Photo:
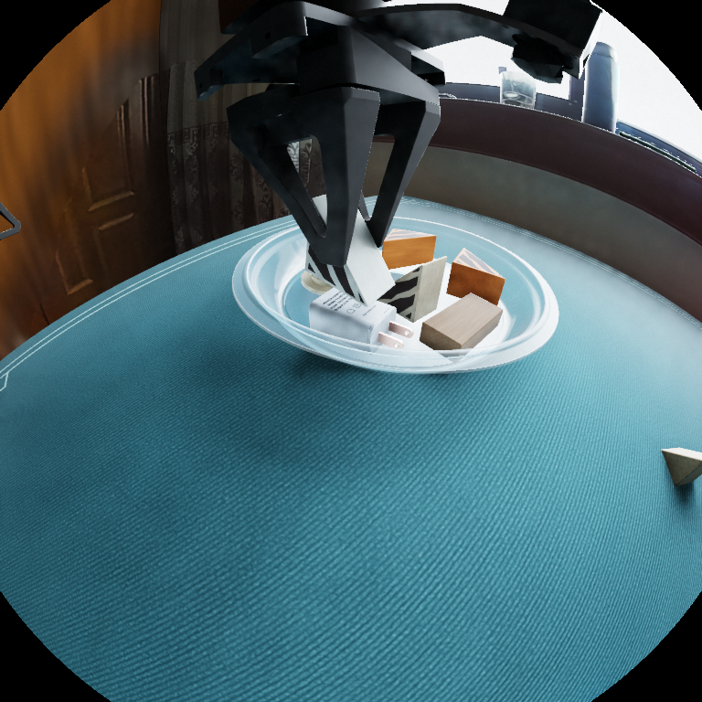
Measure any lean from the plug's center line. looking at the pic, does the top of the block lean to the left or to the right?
right
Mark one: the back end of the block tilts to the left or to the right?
right
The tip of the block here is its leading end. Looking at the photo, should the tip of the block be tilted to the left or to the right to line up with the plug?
To the right.
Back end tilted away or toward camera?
toward
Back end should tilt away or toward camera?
away
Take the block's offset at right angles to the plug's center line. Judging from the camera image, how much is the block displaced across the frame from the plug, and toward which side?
1.6 mm toward the left
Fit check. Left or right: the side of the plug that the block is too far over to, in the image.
Left
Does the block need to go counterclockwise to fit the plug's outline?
Yes
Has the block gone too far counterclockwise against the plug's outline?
No
